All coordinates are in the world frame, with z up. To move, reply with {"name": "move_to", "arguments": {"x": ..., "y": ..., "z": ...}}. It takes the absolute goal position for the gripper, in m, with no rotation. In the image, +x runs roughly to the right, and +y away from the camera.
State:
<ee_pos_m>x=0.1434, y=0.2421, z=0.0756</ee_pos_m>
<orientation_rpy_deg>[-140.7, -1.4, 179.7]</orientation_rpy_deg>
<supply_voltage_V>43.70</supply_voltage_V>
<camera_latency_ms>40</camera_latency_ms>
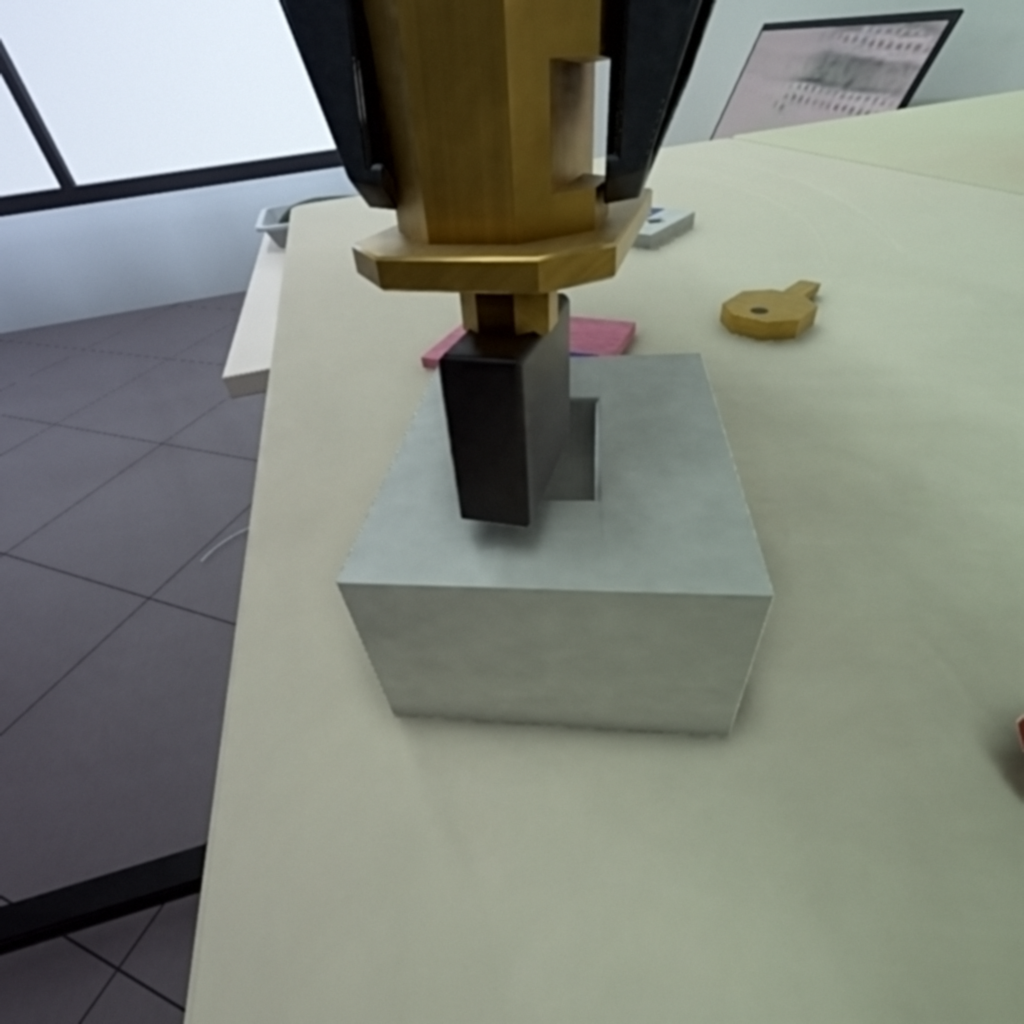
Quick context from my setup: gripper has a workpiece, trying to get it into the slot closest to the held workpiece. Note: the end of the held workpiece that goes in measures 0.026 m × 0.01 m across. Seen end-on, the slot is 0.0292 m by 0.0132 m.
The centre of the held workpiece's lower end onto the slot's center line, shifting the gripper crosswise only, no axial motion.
{"name": "move_to", "arguments": {"x": 0.1480, "y": 0.2565, "z": 0.0756}}
